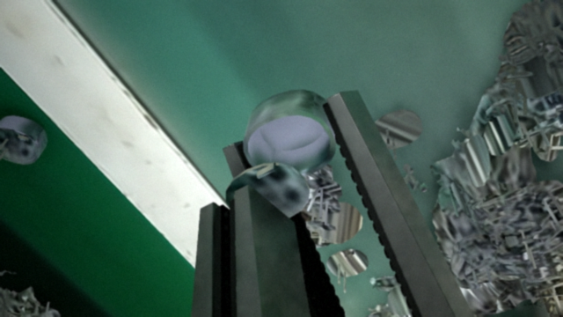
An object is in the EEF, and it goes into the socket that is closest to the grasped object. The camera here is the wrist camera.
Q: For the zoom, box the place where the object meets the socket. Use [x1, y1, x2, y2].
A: [130, 70, 330, 270]
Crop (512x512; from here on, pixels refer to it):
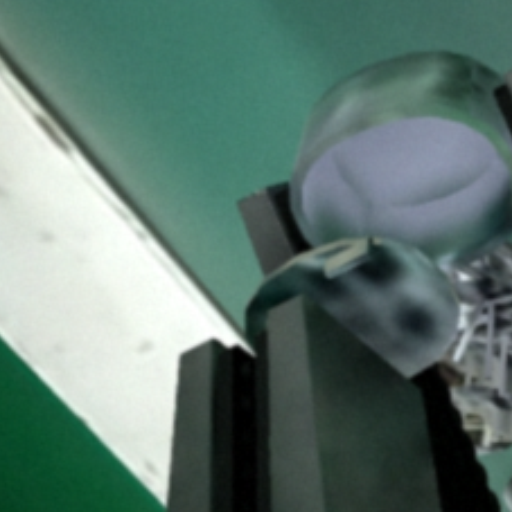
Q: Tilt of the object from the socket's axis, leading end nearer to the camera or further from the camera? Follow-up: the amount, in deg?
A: 0°
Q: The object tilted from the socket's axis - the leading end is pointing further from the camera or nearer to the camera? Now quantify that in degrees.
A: 0°
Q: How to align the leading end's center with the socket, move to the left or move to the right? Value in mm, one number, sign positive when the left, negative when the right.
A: -4.3
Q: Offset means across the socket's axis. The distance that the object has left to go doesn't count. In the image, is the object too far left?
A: Yes
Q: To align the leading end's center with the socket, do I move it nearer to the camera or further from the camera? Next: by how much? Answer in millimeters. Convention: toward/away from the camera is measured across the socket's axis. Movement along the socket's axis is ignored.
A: 7.7 mm nearer
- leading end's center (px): (352, 316)
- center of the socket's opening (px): (407, 199)
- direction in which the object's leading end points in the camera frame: [0.07, -0.60, 0.79]
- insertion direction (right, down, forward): [0.08, -0.60, 0.80]
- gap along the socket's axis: 12.5 mm
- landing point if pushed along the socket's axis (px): (362, 246)
